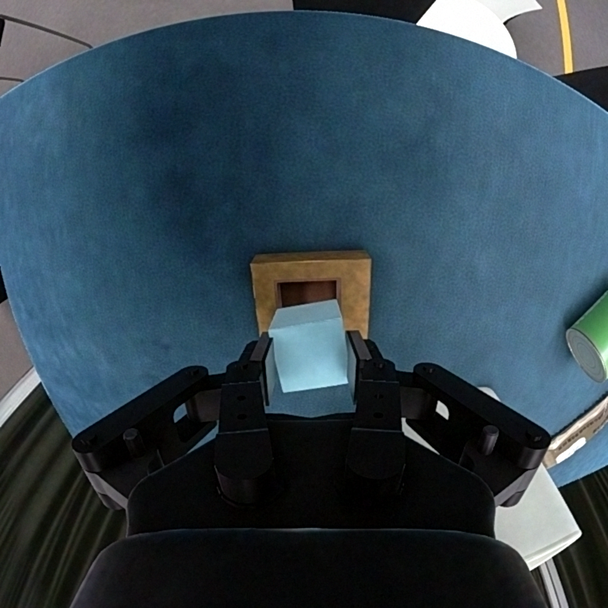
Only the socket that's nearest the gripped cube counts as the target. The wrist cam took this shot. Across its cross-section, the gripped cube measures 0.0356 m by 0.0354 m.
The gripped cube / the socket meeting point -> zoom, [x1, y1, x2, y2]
[250, 250, 390, 390]
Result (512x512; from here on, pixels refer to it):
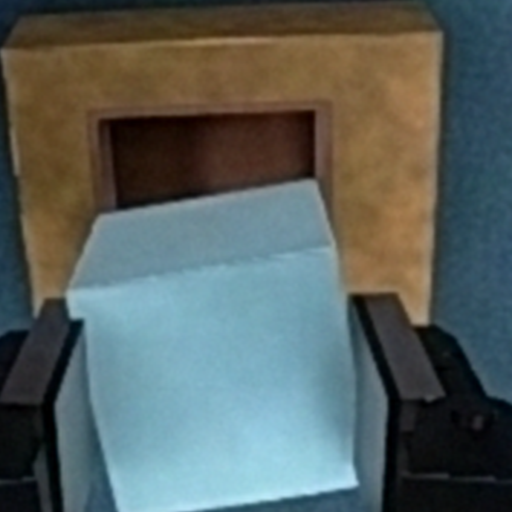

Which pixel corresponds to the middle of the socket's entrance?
(214, 214)

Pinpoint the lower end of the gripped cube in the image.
(224, 298)

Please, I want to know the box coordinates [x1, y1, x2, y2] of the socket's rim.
[96, 109, 322, 310]

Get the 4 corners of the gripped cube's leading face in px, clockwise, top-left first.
(96, 214), (315, 177), (346, 378), (139, 410)

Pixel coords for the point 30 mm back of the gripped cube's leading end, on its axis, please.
(223, 373)

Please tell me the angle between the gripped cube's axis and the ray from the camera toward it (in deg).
20 degrees

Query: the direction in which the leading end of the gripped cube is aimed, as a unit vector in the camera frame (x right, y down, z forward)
[0.03, -0.26, 0.97]

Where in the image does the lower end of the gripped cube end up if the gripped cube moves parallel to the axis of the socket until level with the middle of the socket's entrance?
(224, 255)

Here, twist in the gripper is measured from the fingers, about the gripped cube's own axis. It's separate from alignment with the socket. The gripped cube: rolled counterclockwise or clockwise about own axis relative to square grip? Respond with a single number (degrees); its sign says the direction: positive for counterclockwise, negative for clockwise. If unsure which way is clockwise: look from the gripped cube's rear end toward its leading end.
9

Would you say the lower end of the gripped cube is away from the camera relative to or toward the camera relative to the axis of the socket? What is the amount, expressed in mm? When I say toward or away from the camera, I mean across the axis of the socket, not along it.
Away, 8 mm

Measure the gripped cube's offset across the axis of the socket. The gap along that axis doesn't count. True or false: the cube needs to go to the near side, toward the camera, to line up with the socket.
True

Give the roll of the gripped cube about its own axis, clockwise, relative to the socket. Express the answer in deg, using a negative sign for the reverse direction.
-8

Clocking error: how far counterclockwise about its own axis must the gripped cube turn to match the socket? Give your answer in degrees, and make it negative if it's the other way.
-8

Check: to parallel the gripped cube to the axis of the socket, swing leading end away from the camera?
No
